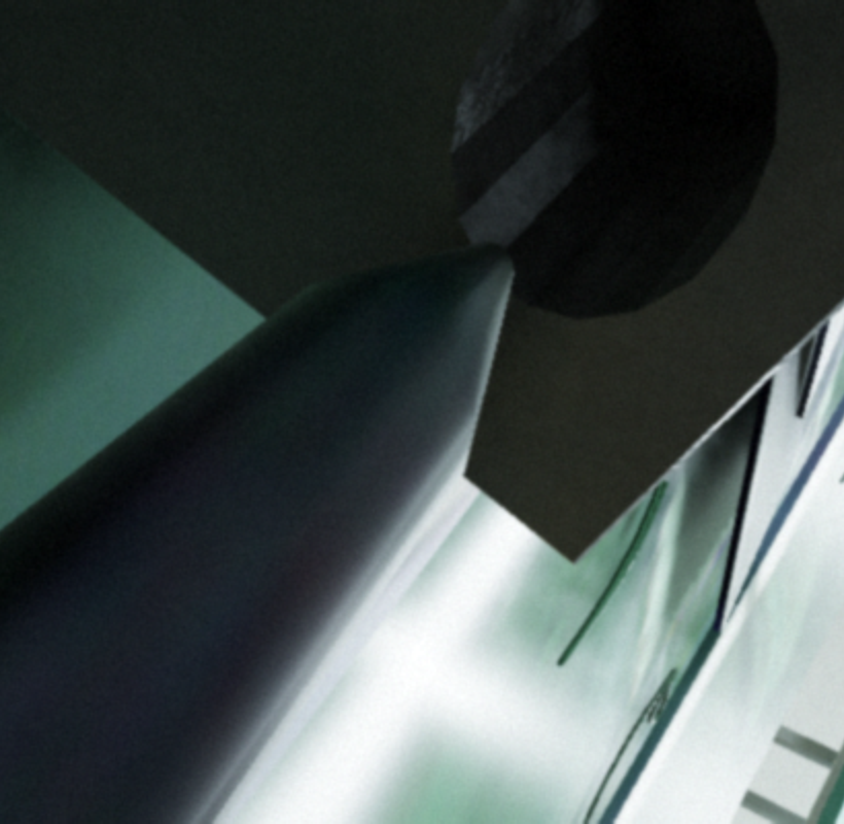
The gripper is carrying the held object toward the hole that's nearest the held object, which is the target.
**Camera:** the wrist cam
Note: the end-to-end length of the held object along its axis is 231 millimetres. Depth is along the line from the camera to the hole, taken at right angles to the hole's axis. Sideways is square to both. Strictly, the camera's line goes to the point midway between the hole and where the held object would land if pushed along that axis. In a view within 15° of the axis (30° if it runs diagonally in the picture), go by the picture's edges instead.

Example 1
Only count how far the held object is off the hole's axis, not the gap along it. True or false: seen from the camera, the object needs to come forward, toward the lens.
True

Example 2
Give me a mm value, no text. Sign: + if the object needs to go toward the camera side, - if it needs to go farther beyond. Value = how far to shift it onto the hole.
14

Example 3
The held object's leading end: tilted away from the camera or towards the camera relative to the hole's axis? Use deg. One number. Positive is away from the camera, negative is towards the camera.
-1
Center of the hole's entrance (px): [597, 149]
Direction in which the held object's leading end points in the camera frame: [0.59, -0.61, 0.53]
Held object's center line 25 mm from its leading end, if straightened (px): [323, 446]
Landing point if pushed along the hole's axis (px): [515, 242]
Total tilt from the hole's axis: 1°
